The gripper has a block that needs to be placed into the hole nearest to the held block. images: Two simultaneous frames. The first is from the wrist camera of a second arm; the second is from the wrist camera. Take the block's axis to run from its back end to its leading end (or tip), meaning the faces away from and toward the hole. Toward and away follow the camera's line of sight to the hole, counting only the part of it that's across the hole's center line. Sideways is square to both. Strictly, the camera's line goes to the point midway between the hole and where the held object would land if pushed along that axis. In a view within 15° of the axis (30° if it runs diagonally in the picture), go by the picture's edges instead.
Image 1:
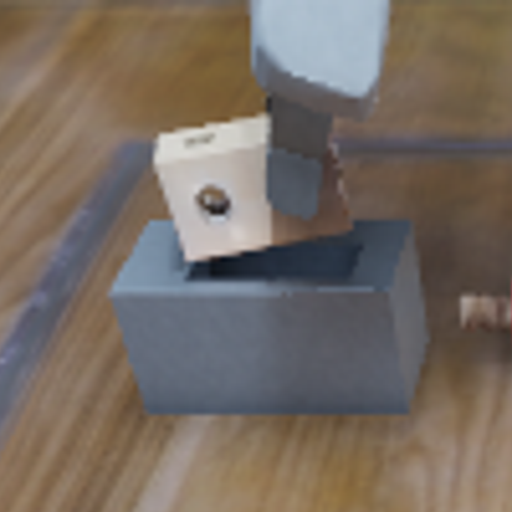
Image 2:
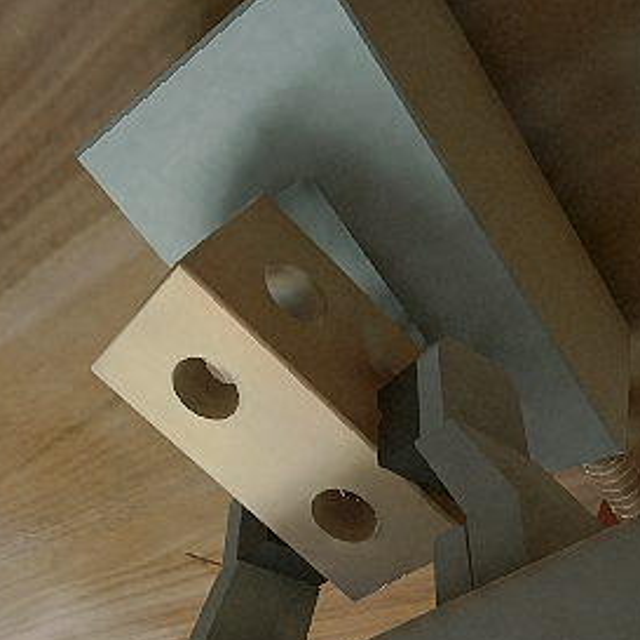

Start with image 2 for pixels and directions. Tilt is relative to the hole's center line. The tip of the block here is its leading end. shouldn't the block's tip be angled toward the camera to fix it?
yes
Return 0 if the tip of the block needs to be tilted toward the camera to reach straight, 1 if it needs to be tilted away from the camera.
0
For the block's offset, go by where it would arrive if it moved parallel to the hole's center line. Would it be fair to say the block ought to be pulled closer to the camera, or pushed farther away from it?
pushed
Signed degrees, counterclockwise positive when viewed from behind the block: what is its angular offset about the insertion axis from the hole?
+13
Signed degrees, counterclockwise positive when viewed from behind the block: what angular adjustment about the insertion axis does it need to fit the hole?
-13
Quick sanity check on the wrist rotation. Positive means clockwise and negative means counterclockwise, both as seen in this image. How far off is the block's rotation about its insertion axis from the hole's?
-13°
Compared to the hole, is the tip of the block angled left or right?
Right.
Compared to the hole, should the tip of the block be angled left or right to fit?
Left.
